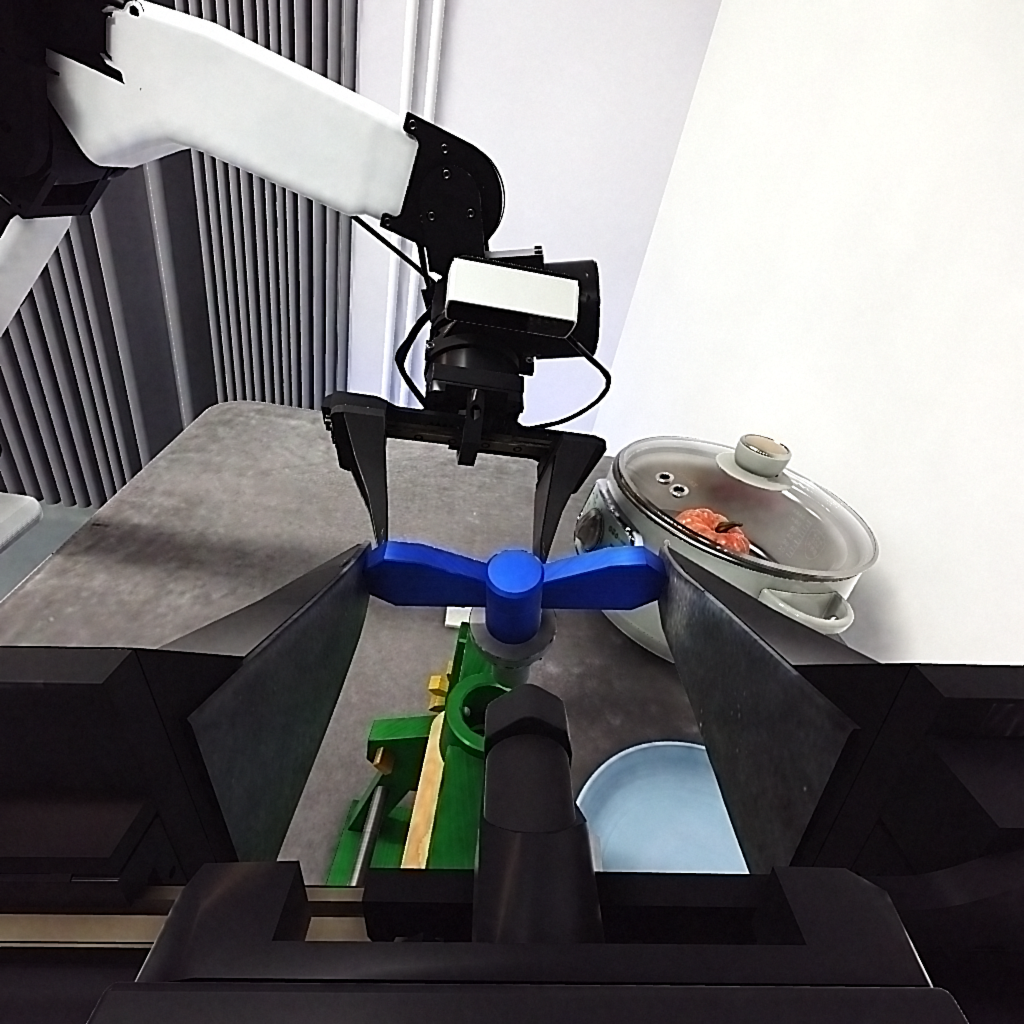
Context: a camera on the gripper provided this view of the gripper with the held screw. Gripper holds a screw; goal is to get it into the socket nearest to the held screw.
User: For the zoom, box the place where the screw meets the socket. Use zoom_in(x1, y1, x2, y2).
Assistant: zoom_in(390, 520, 630, 760)
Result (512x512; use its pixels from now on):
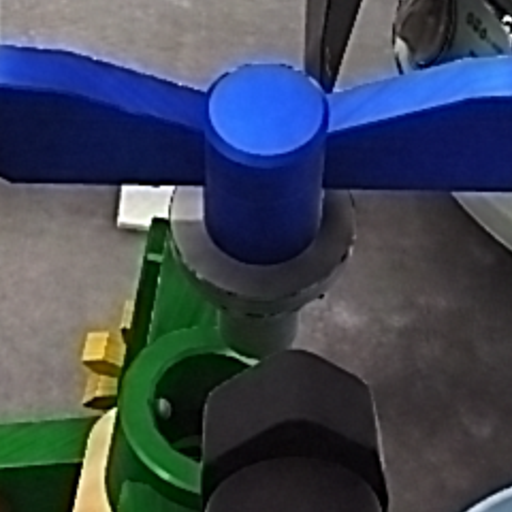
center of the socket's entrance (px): (217, 403)
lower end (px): (258, 325)
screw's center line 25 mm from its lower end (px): (261, 235)
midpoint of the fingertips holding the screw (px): (264, 89)
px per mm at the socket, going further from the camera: 5.6
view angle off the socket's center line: 38°
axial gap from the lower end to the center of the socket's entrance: 15.2 mm
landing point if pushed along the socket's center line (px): (239, 391)
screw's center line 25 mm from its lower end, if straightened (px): (293, 202)

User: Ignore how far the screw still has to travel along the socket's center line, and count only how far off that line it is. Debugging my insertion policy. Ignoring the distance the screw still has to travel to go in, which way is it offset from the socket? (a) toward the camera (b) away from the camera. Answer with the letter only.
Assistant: b

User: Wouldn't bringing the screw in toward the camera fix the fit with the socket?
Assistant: Yes

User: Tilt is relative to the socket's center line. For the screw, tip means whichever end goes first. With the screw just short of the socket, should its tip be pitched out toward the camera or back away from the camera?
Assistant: Out toward the camera

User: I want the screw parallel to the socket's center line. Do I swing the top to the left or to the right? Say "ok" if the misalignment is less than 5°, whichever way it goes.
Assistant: right

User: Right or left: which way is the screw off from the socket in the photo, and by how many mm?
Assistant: Right, 2.6 mm
